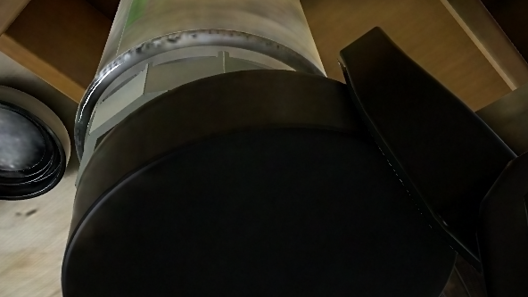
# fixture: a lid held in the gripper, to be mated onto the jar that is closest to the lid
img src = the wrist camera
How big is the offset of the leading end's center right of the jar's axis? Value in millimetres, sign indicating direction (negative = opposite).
+5.7
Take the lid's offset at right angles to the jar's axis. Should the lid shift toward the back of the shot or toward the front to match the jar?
Toward the back
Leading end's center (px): (249, 219)
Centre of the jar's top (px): (211, 192)
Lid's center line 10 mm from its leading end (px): (261, 275)
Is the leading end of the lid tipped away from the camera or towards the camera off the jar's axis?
Away
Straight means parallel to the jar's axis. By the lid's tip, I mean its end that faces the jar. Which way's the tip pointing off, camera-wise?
Away from the camera.
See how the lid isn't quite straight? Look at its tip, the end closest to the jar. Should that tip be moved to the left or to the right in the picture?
Right
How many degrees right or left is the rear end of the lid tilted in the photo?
6° right.
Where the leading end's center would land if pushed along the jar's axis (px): (246, 179)
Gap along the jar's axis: 8.1 mm
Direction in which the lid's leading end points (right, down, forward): [-0.09, -0.52, 0.85]
